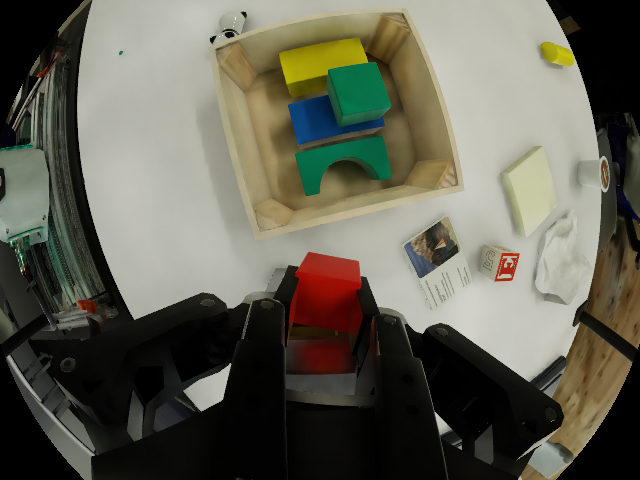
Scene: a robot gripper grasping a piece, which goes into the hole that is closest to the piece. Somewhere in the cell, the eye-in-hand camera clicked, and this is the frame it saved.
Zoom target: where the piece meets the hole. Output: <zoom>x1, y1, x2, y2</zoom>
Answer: <zoom>250, 220, 400, 370</zoom>
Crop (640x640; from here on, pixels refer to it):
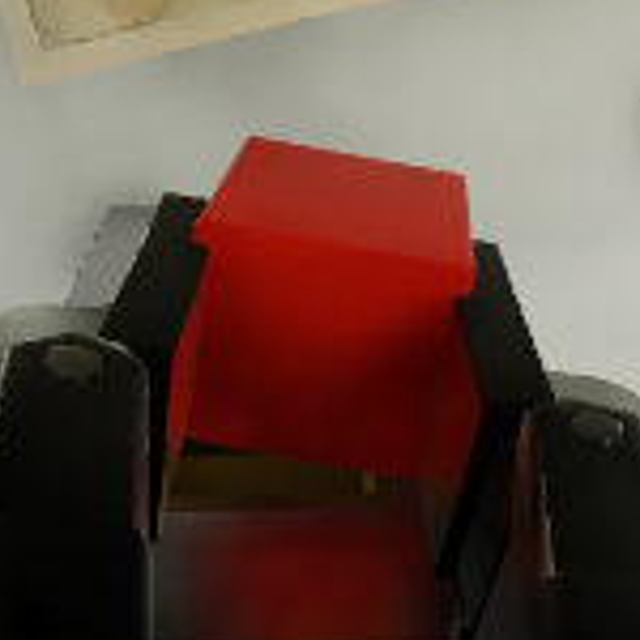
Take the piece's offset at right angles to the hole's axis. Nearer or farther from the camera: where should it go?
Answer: farther
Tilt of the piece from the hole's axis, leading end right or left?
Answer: Left
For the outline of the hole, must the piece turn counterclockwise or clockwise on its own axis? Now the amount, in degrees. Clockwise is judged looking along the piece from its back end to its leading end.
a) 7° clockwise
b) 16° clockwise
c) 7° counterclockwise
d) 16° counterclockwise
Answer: c
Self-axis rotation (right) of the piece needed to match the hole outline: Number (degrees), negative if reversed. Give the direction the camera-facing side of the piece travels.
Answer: 7
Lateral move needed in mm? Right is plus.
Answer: -7.7 mm
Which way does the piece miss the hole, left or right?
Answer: right
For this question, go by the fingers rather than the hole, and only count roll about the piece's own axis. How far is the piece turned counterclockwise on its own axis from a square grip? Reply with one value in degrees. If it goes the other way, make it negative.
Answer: -6
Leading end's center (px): [311, 395]
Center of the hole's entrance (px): [252, 422]
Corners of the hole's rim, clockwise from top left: [153, 362], [361, 359], [376, 494], [120, 495]
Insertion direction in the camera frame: [0.03, 0.97, 0.26]
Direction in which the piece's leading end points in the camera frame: [-0.15, 0.95, 0.26]
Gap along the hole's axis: 5.4 mm
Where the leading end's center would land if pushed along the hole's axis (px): [311, 429]
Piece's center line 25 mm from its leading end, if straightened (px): [306, 216]
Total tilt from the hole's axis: 10°
